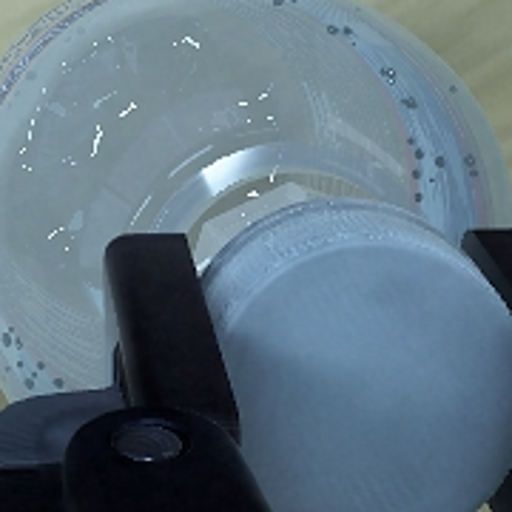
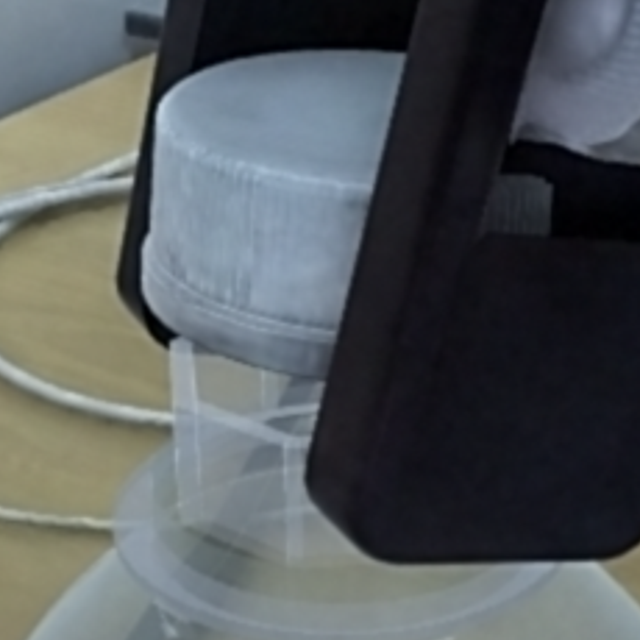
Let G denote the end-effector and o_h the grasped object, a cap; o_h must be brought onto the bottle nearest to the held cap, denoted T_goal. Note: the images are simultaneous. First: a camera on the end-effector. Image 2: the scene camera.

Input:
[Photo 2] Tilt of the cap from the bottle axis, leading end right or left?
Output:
Left
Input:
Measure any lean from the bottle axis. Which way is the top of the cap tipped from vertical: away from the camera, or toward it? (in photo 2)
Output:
away
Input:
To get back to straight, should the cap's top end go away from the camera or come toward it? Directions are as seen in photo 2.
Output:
Toward
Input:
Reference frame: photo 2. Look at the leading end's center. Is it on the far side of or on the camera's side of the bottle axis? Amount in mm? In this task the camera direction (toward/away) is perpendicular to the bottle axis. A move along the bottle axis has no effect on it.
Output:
Far side, 2.5 mm
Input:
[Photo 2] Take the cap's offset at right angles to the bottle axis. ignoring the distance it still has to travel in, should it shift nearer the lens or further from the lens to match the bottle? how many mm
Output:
nearer the lens, 2.5 mm
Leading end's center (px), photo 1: (338, 357)
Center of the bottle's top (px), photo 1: (313, 321)
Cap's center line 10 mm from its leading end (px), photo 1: (362, 390)
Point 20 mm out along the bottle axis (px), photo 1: (359, 366)
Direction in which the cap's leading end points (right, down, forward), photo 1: [-0.01, -0.07, 1.00]
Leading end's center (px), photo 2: (366, 293)
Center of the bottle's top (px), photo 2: (342, 363)
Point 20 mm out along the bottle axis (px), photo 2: (339, 58)
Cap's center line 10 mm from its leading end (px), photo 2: (377, 143)
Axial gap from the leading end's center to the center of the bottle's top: 3.7 mm
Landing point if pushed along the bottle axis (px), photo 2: (367, 346)
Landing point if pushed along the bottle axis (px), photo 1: (329, 348)
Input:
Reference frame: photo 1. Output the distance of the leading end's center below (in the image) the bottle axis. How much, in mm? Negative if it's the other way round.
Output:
2.5
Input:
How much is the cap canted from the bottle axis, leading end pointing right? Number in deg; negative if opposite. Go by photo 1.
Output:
-0.2
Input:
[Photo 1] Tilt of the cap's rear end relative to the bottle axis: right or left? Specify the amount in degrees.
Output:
Right, 0.2°
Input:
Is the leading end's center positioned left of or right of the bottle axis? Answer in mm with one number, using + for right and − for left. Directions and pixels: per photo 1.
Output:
1.5
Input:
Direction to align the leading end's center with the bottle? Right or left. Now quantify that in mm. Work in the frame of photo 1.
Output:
Left, 1.5 mm
